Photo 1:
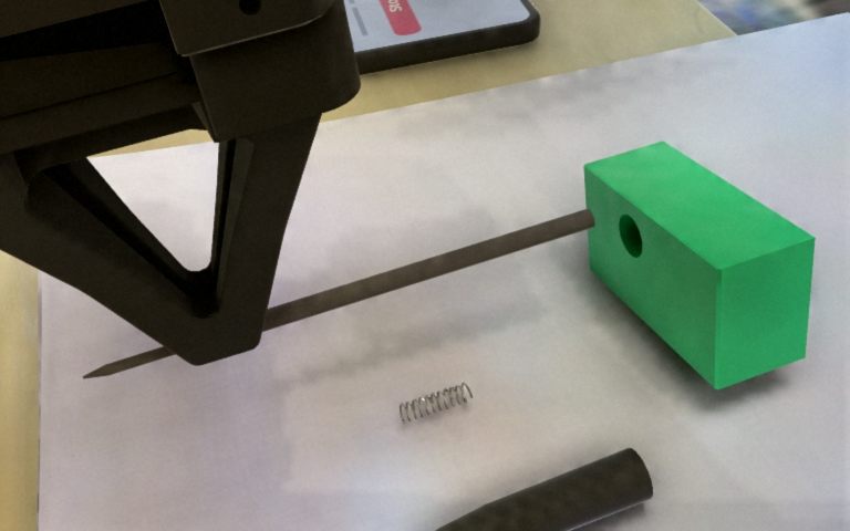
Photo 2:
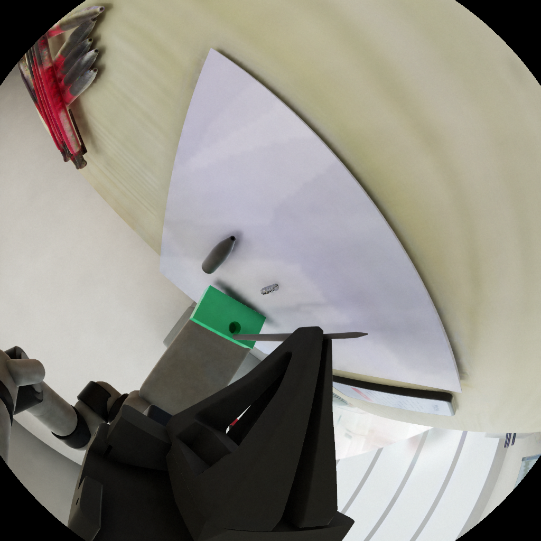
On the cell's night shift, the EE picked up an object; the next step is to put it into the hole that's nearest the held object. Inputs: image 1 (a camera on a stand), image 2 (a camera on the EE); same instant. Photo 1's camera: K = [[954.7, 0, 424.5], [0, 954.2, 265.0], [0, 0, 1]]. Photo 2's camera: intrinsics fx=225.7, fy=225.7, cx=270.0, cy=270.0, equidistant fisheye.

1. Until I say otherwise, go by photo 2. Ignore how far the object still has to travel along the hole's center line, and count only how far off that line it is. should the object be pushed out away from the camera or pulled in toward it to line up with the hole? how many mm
pushed out away from the camera, 3 mm
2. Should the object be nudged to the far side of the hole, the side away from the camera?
Yes
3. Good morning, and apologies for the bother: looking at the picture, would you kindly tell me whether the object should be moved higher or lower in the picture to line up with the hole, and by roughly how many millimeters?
Higher, by 7 mm
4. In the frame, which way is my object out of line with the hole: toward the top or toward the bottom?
bottom
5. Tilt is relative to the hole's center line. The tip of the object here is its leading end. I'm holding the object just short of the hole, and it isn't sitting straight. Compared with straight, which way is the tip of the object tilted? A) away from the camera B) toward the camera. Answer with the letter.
B
